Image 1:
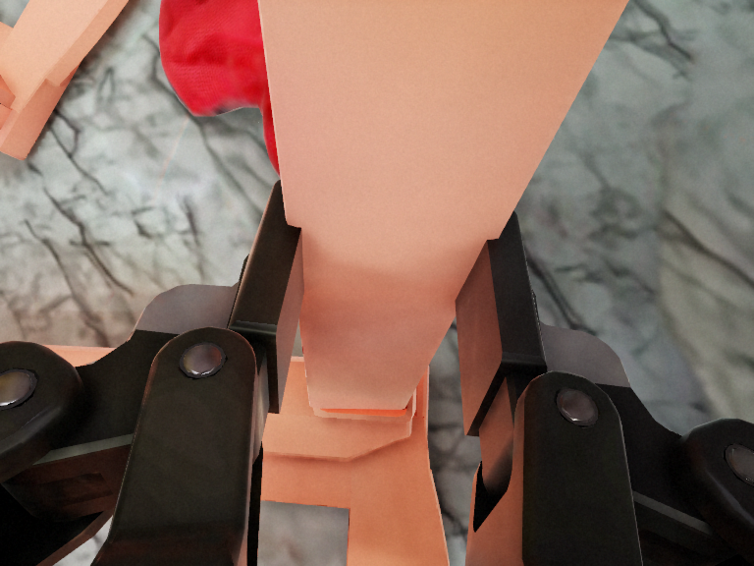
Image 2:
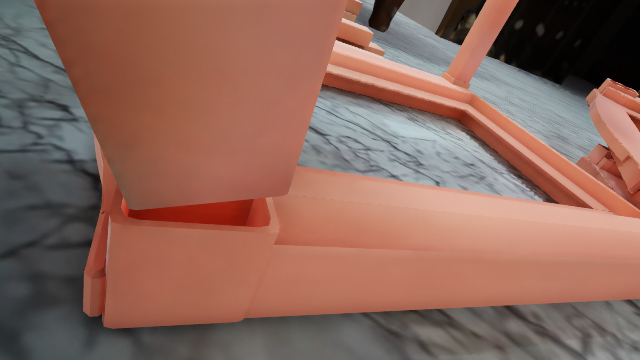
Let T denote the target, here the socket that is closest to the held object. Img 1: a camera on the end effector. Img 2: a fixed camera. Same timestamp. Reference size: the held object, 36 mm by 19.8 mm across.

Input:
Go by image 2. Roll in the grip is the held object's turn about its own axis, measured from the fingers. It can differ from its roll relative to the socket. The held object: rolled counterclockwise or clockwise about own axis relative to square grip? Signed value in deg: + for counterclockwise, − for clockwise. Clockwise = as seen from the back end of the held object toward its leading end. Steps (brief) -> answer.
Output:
Across its leading end, its midline runs from [127, 172] to [283, 162]
Square in the fingers, that would run from [127, 165] to [283, 167]
So it's rolled about 6° counterclockwise
Answer: 6

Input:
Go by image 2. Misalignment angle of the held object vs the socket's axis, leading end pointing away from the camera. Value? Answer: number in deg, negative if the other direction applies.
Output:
23

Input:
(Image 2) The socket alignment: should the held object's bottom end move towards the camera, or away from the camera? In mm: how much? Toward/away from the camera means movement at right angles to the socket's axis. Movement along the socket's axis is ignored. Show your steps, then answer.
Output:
Leading end at [210, 166], socket at [201, 197]
Gap along the axis ≈ 12.6 mm
Pushed straight in, it lands at [200, 206]
Its miss has a component of 8.1 px towards the camera
Scale that way ≈ 2.43 px/mm
Offset = 8.1 / 2.43 = 3.3 mm
Answer: Away, 3.3 mm

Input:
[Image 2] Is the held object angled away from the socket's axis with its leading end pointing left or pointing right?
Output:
Right

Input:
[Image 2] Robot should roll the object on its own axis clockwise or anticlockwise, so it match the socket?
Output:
clockwise

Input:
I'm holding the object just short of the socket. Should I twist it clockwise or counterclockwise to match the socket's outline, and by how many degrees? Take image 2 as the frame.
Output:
Clockwise, 4 degrees.
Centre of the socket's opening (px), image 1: [363, 389]
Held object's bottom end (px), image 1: [358, 382]
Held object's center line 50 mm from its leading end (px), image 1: [367, 331]
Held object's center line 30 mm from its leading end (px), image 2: [206, 70]
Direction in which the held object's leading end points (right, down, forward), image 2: [-0.23, 0.53, 0.82]
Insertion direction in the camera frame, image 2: [-0.35, 0.79, 0.51]
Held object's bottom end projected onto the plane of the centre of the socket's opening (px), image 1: [364, 380]

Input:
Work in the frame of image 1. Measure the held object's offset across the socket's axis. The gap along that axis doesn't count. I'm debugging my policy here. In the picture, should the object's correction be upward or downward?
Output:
Downward
